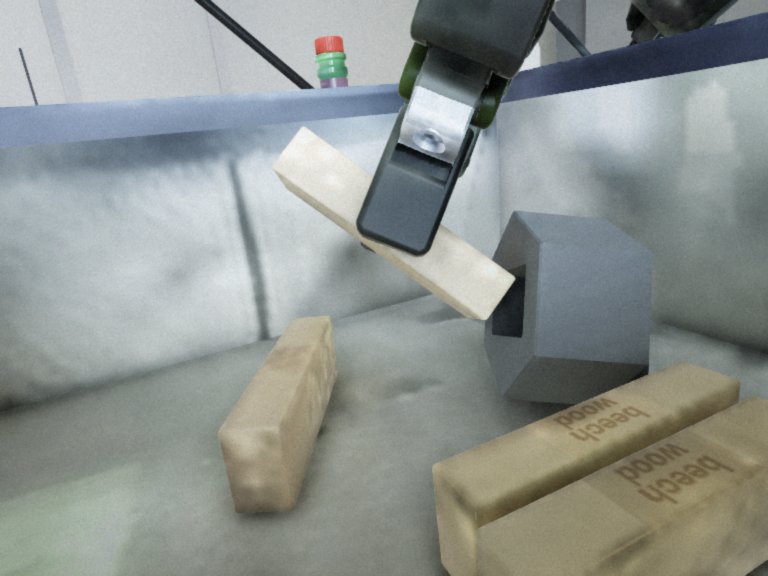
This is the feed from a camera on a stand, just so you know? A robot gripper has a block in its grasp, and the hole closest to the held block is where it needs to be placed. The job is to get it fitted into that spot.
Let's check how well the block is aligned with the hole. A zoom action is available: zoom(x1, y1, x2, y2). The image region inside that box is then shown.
zoom(180, 80, 600, 500)
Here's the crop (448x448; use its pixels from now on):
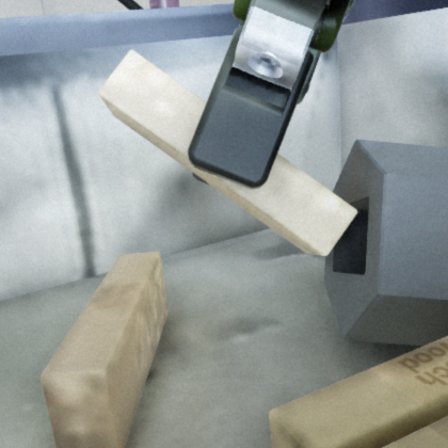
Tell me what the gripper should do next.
Swing the block's tail end 31° down in the image and 2° toward the camera, pivoting on its leading end. Twist it 2° counterclockwise, as seen from its tail end. Then slide it straight in.
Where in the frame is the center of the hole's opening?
x=349, y=237
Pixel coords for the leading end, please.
x=331, y=235
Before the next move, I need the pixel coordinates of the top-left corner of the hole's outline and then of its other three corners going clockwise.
x=336, y=207, x=369, y=195, x=365, y=275, x=332, y=272
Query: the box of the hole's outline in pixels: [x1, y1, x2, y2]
[332, 195, 369, 275]
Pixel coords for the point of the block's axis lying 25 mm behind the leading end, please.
x=261, y=183
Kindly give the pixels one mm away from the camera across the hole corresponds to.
1.1
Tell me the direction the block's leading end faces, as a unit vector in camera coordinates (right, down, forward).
[0.81, 0.59, 0.00]
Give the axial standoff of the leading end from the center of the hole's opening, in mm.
5
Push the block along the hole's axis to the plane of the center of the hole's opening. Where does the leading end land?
x=349, y=236
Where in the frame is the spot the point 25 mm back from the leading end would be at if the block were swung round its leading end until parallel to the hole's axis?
x=244, y=227
